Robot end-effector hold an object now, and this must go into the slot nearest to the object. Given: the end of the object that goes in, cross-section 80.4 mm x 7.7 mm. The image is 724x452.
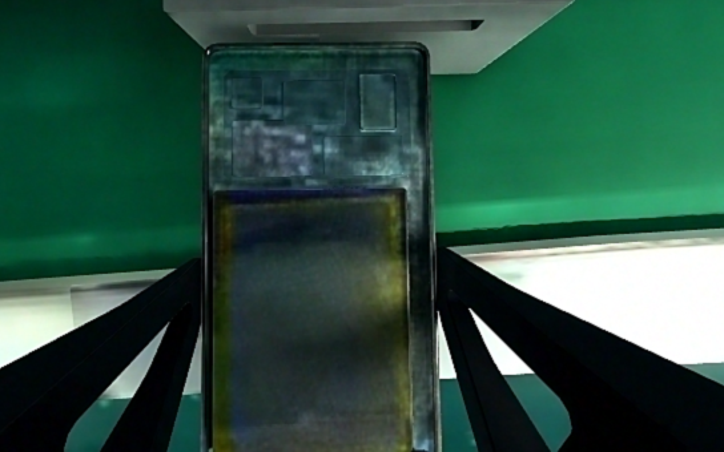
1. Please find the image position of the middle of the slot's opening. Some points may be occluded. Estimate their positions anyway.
(363, 27)
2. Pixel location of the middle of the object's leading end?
(316, 46)
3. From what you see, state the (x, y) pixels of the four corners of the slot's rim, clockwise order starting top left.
(246, 24), (485, 19), (474, 30), (252, 35)
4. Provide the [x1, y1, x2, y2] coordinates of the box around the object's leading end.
[207, 40, 425, 51]
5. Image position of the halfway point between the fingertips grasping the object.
(319, 265)
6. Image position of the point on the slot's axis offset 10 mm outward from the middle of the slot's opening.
(363, 56)
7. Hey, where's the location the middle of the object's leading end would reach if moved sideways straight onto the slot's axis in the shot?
(363, 43)
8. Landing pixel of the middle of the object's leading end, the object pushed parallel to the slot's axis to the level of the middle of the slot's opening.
(316, 31)
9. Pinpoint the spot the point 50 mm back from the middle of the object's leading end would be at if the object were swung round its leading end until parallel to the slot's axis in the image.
(317, 184)
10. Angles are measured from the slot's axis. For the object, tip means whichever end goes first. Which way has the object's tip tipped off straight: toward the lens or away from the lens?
Away from the lens, by 5°.
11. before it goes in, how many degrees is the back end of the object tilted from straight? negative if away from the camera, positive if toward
+5°
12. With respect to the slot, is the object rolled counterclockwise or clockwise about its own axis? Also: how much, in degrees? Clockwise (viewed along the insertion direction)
clockwise, 3°
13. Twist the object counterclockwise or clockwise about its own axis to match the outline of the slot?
counterclockwise
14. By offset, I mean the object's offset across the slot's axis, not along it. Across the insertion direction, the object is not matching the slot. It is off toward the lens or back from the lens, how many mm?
Back from the lens, 1.8 mm.
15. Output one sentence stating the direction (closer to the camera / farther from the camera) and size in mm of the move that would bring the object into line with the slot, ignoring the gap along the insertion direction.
Move it 1.8 mm closer to the camera.
